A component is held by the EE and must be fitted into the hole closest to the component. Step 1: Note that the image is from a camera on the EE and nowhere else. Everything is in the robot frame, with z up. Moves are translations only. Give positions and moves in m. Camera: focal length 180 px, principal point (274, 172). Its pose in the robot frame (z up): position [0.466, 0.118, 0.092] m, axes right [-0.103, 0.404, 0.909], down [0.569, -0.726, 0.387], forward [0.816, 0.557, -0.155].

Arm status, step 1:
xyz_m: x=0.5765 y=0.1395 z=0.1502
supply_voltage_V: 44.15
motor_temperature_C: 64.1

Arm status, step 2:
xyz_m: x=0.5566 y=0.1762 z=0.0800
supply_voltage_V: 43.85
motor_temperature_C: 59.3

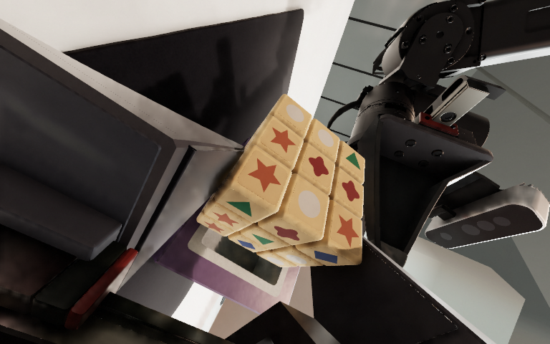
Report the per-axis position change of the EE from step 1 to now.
x=-0.0199 y=0.0367 z=-0.0702

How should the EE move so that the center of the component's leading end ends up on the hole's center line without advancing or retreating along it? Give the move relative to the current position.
x=0.0065 y=-0.0064 z=0.0101
